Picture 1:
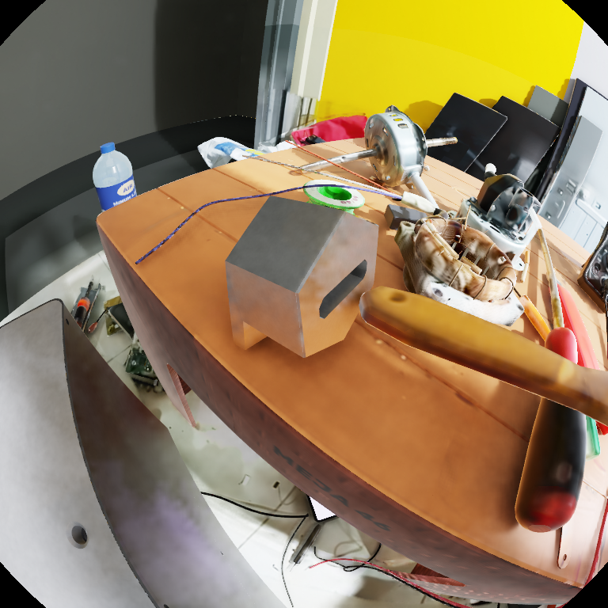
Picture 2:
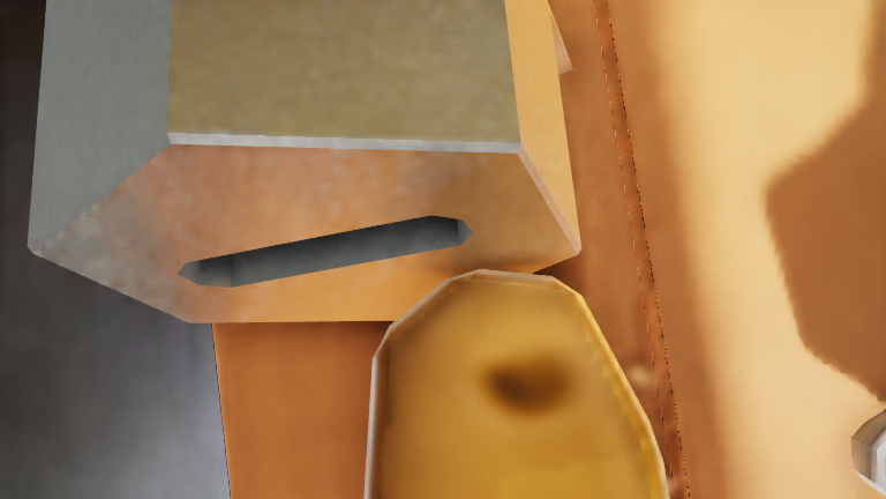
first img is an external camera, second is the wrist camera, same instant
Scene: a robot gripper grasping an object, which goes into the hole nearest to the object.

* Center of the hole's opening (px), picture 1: (345, 287)
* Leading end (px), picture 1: (363, 296)
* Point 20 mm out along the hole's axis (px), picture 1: (406, 312)
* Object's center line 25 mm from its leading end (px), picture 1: (428, 323)
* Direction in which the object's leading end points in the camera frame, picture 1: [-0.79, -0.36, 0.49]
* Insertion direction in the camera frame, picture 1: [-0.78, -0.37, 0.50]
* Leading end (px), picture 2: (488, 272)
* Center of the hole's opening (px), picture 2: (322, 254)
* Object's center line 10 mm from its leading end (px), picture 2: (501, 374)
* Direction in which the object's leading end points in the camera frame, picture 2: [-0.10, -0.93, 0.35]
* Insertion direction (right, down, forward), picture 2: [-0.08, -0.93, 0.35]
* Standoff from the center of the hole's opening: 0.3 mm
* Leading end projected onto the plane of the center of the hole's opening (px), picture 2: (488, 270)
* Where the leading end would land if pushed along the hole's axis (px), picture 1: (362, 295)

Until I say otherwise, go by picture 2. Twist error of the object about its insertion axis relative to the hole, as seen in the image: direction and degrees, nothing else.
clockwise 13°

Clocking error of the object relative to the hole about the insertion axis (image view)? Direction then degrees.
CW 13 deg

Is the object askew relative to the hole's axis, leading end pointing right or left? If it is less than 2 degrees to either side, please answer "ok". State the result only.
ok

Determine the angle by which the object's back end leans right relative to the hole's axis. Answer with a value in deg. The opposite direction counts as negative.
1

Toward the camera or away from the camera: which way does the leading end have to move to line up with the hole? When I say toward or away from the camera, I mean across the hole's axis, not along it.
Toward

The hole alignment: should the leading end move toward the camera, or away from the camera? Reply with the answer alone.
Toward

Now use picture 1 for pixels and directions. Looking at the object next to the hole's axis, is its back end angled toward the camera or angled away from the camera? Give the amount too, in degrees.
Away, 1 degree

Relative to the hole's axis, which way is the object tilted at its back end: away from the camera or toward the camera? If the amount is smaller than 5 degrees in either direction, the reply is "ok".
ok

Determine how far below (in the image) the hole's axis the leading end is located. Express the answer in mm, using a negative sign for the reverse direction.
0.5
